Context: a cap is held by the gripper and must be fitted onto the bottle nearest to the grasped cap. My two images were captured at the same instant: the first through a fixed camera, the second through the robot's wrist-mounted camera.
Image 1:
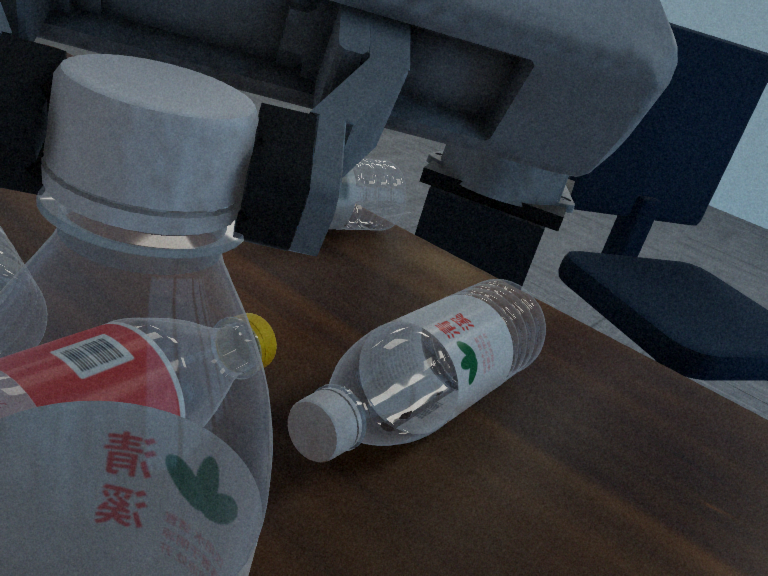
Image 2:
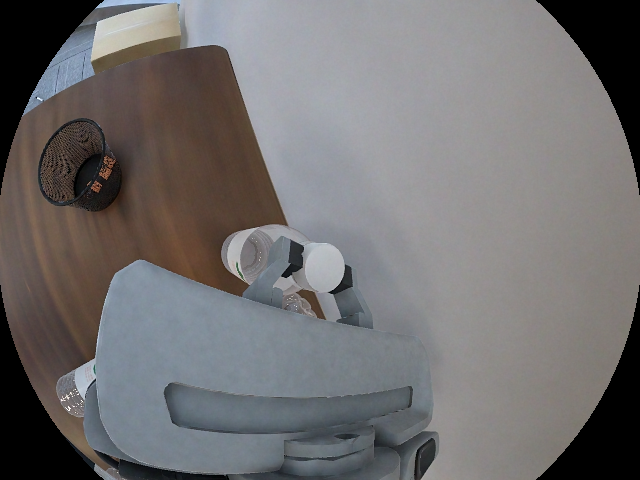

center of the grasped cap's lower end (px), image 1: (144, 192)
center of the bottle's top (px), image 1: (148, 201)
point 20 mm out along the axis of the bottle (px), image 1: (166, 81)
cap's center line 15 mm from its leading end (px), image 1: (159, 104)
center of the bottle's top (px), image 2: (308, 265)
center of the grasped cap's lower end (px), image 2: (310, 266)
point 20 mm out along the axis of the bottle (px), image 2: (326, 268)
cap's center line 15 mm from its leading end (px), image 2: (323, 268)
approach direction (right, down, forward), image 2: [-0.55, 0.01, 0.83]
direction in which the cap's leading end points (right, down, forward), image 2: [-0.55, 0.03, 0.84]
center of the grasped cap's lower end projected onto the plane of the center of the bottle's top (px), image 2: (309, 266)
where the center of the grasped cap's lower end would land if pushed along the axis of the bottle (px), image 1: (143, 200)
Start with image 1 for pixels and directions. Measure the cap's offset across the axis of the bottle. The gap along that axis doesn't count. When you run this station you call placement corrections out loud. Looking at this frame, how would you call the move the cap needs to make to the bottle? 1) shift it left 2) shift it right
2
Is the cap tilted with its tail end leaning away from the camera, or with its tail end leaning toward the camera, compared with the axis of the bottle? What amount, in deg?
toward, 0.9°
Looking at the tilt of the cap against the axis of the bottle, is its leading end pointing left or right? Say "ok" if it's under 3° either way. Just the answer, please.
ok
